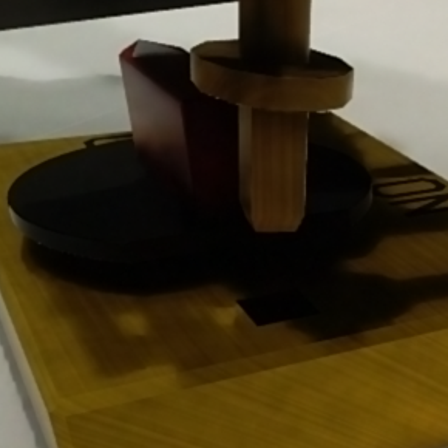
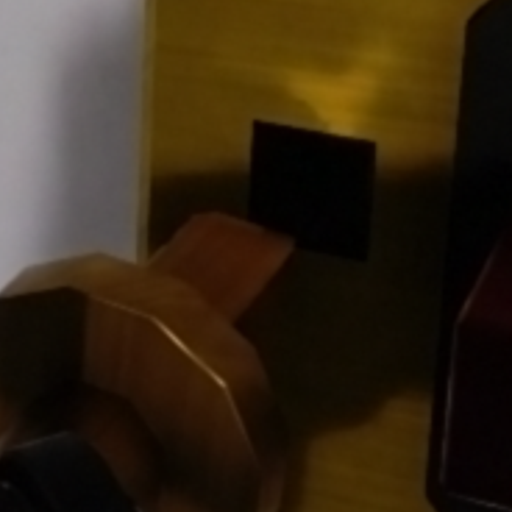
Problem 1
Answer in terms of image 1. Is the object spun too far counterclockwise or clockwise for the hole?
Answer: Clockwise
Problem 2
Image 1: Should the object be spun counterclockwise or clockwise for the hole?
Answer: Counterclockwise
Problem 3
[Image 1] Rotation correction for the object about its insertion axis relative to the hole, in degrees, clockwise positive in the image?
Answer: -5.6
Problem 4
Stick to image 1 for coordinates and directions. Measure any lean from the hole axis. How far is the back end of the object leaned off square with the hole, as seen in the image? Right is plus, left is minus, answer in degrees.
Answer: 6.4°
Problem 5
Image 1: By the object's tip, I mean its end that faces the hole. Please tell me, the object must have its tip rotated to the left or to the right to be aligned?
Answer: To the right.
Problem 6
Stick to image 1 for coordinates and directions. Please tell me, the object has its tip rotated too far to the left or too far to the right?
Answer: Too far to the left.
